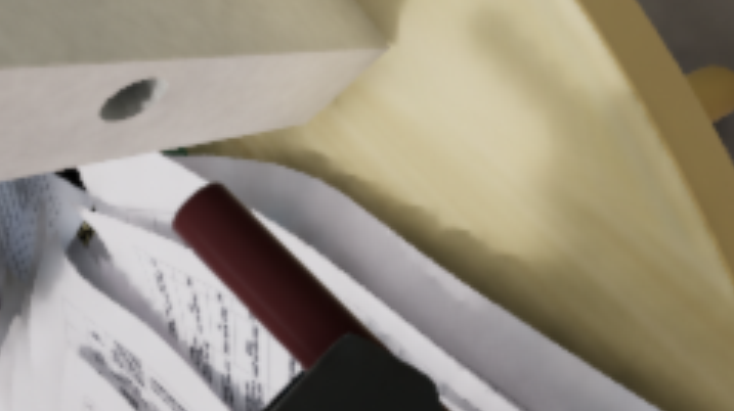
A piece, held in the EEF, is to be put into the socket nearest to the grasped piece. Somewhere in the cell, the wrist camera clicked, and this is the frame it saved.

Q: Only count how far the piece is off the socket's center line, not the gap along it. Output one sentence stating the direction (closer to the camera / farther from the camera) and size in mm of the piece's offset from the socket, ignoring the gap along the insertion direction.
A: The piece is 6.9 mm closer to the camera.
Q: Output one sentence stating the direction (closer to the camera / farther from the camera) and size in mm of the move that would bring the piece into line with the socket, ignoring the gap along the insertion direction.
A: Move it 6.9 mm farther from the camera.
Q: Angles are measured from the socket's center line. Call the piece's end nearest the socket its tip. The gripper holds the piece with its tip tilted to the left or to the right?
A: The tip is tilted to the left.
